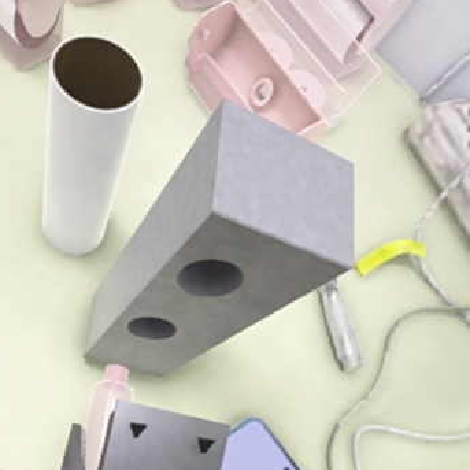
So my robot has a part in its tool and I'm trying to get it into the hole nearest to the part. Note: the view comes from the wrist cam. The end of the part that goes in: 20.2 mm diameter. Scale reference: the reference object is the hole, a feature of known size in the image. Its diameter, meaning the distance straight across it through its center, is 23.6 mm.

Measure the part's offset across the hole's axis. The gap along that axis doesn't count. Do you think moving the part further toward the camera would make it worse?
No

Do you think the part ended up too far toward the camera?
No

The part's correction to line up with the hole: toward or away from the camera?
Toward

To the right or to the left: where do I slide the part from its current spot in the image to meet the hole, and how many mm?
To the right, 13.6 mm

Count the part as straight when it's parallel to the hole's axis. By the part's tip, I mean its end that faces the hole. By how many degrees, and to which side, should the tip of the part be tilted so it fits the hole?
2° to the left

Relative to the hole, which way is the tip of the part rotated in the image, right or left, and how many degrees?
Right, 2 degrees

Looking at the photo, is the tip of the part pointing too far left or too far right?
It's pointing too far right.
